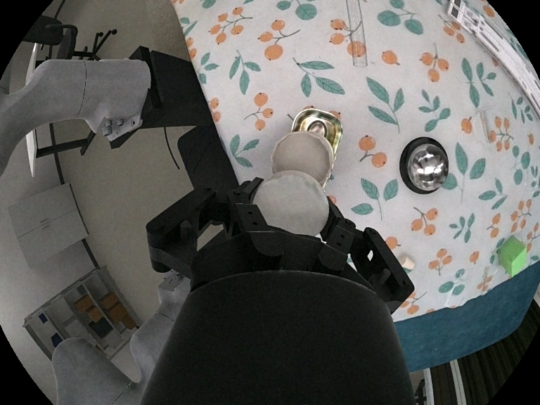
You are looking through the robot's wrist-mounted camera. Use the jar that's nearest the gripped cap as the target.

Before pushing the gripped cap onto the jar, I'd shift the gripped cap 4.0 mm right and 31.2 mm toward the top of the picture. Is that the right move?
Not yet. Tilt the gripped cap's back end 14° left and 3° toward the top of the picture, pivoting on its leading end. Then make that move, and guide it straight on.
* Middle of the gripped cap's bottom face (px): (290, 205)
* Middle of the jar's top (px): (300, 162)
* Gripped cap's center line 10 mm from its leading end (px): (290, 211)
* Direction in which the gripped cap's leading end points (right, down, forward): [0.07, -0.38, 0.92]
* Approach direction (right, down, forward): [0.31, -0.32, 0.89]
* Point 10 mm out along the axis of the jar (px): (298, 164)
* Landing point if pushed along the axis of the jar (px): (294, 200)
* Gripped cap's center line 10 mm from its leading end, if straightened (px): (287, 210)
